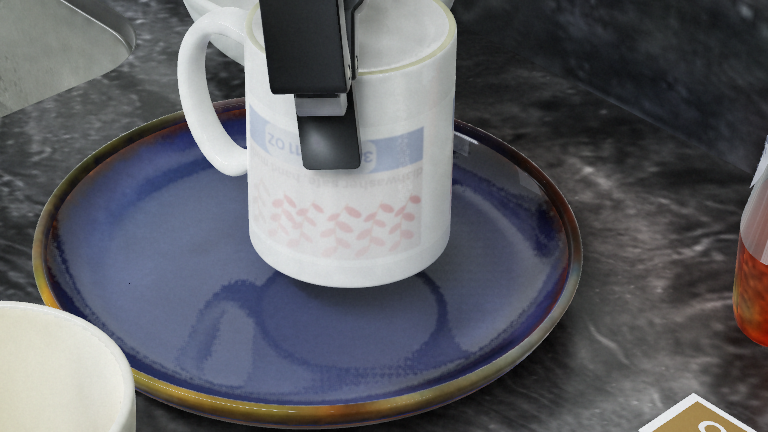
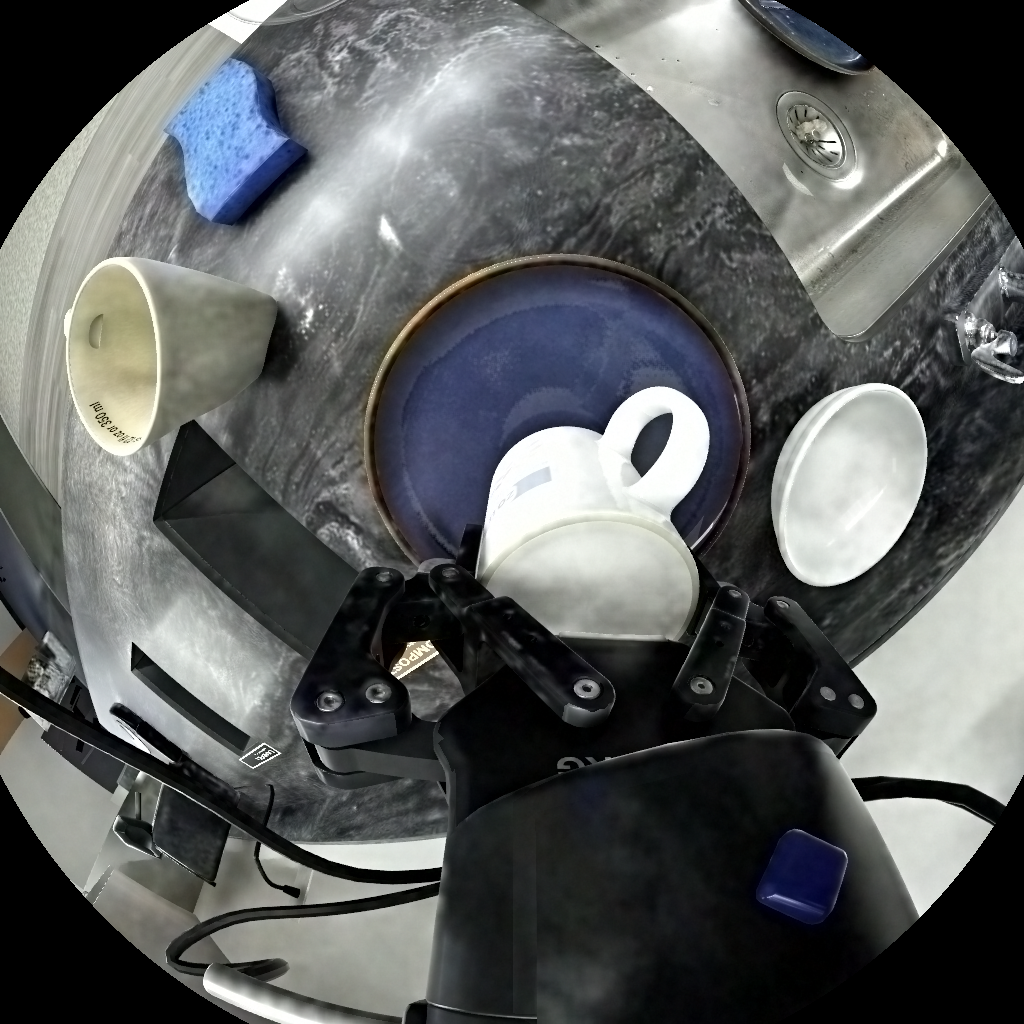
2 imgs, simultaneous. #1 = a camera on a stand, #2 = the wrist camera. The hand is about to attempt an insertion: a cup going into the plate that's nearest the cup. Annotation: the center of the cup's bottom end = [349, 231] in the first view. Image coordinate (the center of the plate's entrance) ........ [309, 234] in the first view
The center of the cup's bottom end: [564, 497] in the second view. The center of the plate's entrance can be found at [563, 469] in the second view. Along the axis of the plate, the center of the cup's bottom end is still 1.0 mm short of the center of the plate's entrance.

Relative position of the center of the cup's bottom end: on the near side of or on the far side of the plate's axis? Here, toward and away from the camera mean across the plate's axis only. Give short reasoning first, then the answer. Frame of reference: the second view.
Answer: The second view: leading end at [564, 497], plate at [563, 469]
The first view: leading end at [349, 231], plate at [309, 234]
Let g be the gap along the axis, d the offset away from the second view's camera, and s the offset to the right in the second view
s ≈ -2.6 mm
In the second view it looks 15.4 mm out along the axis: 0.38 g + 0.93 d + 0.01 s = 15.4
In the first view it looks 1.1 mm out along the axis: 0.82 g + 0.11 d + 0.57 s = 1.1
Solving: g = 1.0 mm, d = 16.2 mm
Final answer: Far side
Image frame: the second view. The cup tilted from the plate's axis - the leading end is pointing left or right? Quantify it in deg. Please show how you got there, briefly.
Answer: Leading end at [564, 497]
50 mm back along its center line: [575, 546]
If it were straight, that would be at [573, 547]
The difference has a component of 2.2 px right
At about 2.29 px/mm, that's 2.2 / 2.29 = 1.0 mm
Its tail end leans asin(1.0 / 50) = 1° that way, so its leading end points left
Final answer: Left, 1°
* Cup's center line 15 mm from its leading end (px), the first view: [349, 200]
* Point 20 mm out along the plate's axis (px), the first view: [309, 193]
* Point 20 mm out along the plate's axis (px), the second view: [566, 484]
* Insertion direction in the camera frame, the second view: [0.04, -0.47, 0.88]
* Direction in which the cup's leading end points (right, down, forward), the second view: [0.02, -0.46, 0.89]
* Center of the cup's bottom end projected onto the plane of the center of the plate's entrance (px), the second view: [564, 496]
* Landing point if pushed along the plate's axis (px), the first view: [349, 233]
